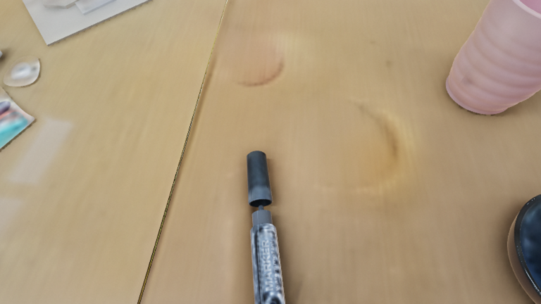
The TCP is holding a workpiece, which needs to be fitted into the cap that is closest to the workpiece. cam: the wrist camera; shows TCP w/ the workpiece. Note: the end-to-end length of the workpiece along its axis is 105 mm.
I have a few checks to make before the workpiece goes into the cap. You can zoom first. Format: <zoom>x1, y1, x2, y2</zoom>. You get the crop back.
<zoom>210, 180, 310, 280</zoom>
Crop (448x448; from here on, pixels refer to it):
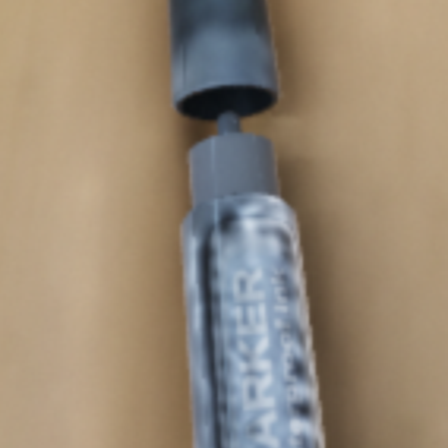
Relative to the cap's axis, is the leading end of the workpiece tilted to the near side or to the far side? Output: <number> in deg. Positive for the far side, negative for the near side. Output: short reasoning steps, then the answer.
If it were straight, the workpiece would be seen about 70° from end-on
It's seen about 64° from end-on
Its rear end leans 70 - 64 = 6° to the near side, so its leading end points to the far side
=> 6
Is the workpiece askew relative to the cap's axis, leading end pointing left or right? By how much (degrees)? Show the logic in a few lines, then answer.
Leading end at (228, 112)
50 mm back along its center line: (255, 417)
If it were straight, that would be at (257, 424)
The difference has a component of 0.6 px left
At about 6.62 px/mm, that's 0.6 / 6.62 = 0.1 mm
Its rear end leans asin(0.1 / 50) = 0° that way
=> 0 degrees
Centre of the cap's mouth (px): (227, 103)
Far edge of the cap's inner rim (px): (228, 118)
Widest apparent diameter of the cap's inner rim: 92 px
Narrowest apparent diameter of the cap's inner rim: 32 px
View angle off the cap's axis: 70 degrees
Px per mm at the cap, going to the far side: 2.0
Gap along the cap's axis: 1.9 mm
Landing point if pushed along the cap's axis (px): (227, 102)
